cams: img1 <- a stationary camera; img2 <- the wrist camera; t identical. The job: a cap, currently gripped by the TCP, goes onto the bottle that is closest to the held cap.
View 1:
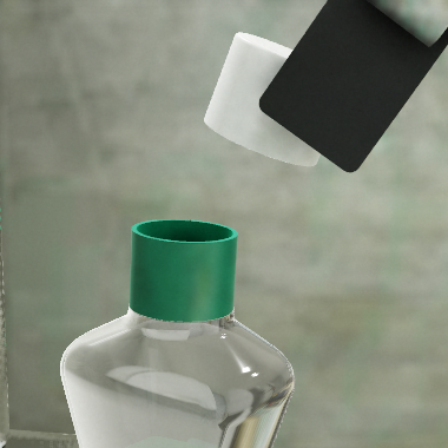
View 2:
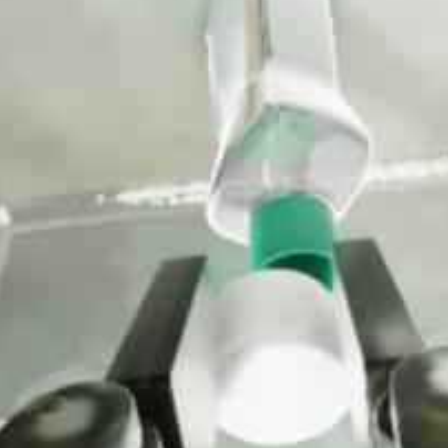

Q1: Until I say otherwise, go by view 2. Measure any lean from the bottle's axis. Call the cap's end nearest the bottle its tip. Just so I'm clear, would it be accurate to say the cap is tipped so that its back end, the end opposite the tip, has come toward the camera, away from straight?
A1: Yes
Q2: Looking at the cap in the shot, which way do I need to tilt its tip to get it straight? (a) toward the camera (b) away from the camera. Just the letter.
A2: a
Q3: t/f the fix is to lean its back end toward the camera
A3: false
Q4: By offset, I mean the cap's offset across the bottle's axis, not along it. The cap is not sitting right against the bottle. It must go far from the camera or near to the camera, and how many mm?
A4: Far from the camera, by 12.9 mm.
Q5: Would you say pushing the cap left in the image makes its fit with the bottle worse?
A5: Yes
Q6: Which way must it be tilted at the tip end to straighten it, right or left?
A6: right
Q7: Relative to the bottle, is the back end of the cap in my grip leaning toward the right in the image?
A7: Yes
